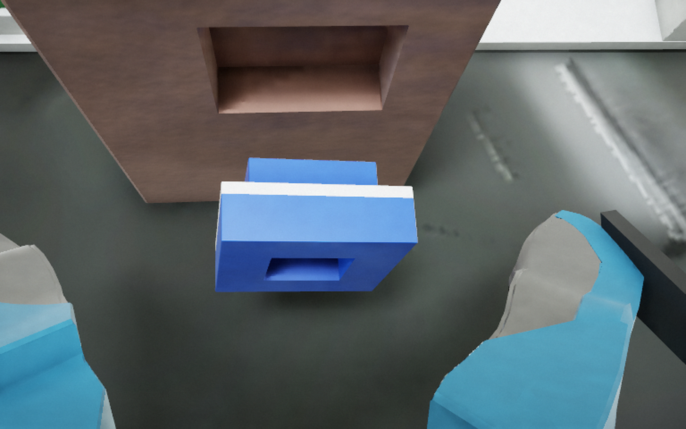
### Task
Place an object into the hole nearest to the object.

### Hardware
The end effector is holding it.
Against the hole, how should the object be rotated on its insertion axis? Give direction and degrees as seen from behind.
Anticlockwise 7°
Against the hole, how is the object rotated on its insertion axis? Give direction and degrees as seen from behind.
Clockwise 7°
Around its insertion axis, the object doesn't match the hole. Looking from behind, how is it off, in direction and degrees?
Clockwise by 7°
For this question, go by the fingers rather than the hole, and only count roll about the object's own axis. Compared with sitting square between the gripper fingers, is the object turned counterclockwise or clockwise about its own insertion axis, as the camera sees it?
Clockwise
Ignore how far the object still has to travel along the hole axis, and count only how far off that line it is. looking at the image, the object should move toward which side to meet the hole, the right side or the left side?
the right side
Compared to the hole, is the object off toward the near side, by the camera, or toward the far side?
Toward the far side, 18.6 mm.
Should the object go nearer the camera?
Yes
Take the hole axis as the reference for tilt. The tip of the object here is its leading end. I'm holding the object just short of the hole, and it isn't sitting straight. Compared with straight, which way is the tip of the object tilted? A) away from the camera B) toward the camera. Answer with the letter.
A
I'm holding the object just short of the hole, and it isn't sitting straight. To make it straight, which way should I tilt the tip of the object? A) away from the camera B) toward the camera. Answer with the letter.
B
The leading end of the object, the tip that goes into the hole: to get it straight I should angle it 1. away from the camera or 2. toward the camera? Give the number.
2
